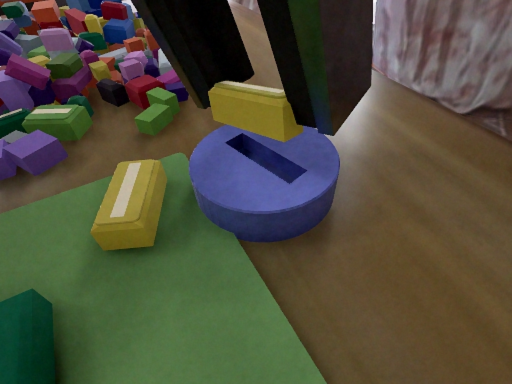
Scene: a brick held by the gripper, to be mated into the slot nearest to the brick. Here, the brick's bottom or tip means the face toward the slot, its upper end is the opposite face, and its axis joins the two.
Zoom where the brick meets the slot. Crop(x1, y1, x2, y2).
crop(140, 40, 340, 240)
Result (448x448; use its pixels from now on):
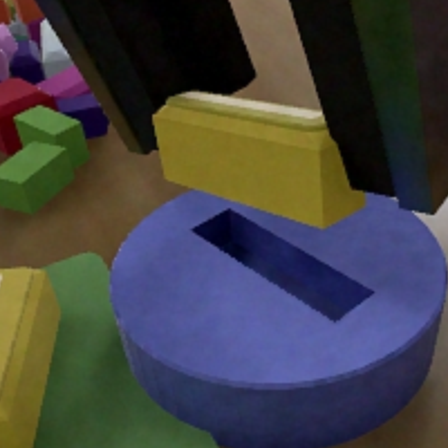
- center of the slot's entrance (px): [276, 259]
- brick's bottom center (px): [256, 191]
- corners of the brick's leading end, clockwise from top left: [164, 179], [204, 163], [365, 206], [323, 229]
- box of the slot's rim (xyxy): [189, 208, 375, 322]
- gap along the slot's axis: 15.6 mm
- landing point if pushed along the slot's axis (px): [261, 278]
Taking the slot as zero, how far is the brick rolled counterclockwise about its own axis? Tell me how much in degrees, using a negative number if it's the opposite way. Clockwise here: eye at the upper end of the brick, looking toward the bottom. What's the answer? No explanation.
1
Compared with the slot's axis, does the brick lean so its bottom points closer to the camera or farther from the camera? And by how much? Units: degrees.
11° closer
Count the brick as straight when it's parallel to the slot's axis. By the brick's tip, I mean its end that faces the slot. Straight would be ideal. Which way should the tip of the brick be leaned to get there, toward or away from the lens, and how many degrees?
Away from the lens, 11°
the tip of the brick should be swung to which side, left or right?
left
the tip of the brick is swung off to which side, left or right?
right
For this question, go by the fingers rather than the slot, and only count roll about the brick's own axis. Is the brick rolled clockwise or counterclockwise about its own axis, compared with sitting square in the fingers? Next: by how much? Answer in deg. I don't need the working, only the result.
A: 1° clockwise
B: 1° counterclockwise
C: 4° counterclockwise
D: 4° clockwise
D
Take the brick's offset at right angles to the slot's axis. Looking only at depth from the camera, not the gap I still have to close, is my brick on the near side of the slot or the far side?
It's on the near side.
